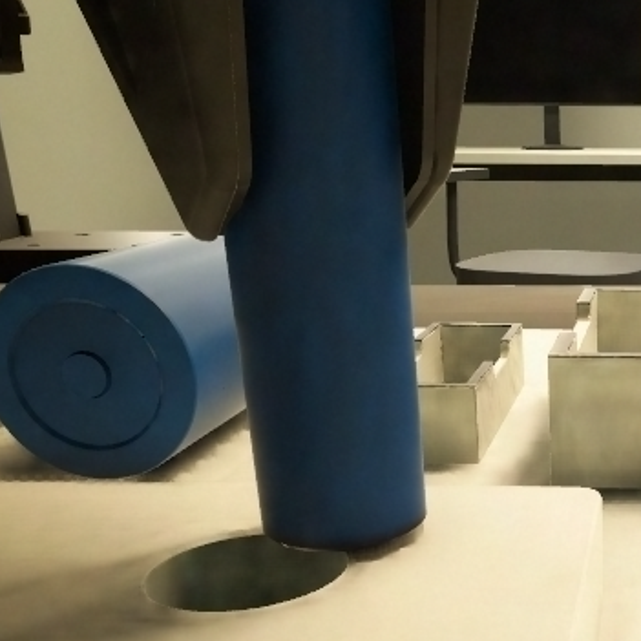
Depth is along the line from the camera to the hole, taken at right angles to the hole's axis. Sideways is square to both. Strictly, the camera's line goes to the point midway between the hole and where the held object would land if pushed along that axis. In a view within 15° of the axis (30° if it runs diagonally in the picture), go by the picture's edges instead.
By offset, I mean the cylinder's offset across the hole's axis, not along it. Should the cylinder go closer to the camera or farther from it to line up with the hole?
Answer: Closer
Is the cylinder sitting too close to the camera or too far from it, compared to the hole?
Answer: Too far
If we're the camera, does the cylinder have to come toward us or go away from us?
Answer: toward us
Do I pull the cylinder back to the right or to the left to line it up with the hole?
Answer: left
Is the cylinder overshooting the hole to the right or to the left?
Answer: right
